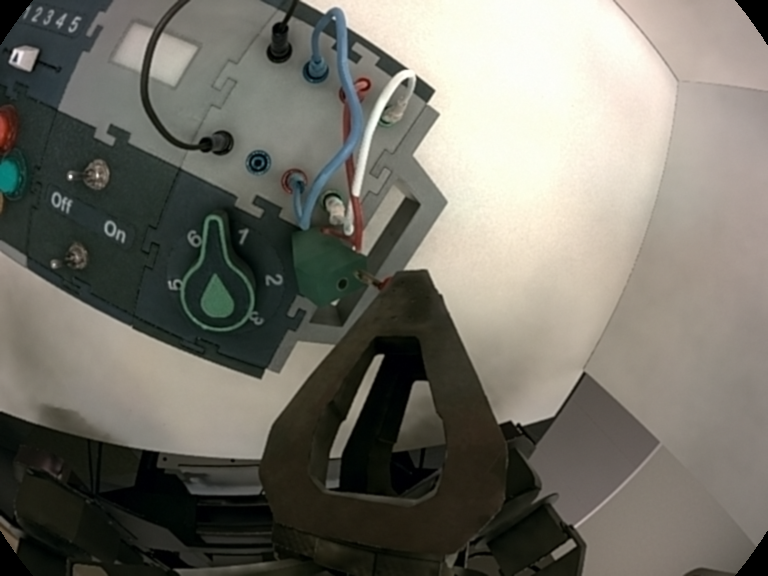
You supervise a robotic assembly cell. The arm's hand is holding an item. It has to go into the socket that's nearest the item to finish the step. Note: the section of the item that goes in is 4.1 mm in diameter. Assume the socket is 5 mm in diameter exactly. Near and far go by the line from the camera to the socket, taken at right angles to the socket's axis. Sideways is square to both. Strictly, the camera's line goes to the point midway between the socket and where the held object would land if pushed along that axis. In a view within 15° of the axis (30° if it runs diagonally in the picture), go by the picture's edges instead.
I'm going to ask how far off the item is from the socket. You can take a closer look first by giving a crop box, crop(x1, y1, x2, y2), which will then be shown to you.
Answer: crop(320, 220, 420, 320)
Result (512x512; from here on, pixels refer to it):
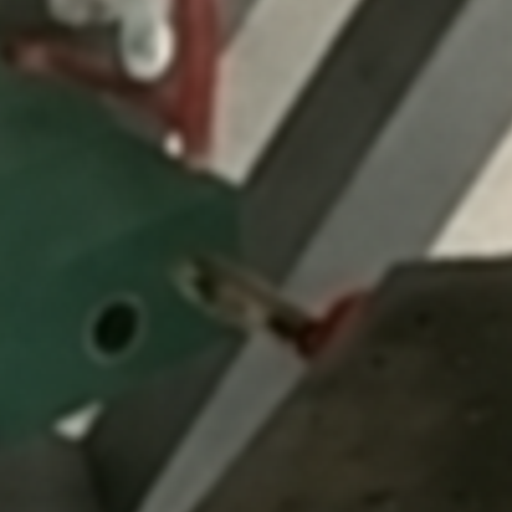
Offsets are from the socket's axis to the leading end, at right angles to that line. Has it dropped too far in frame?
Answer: No
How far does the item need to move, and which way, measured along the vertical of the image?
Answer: 6.9 mm toward the bottom
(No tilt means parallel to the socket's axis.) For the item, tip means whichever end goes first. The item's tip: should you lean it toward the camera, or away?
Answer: away
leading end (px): (179, 264)
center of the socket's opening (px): (116, 328)
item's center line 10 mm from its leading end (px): (265, 314)
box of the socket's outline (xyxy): [90, 299, 141, 357]
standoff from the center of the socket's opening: 2.2 mm
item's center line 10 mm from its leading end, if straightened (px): (262, 310)
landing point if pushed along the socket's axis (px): (162, 254)
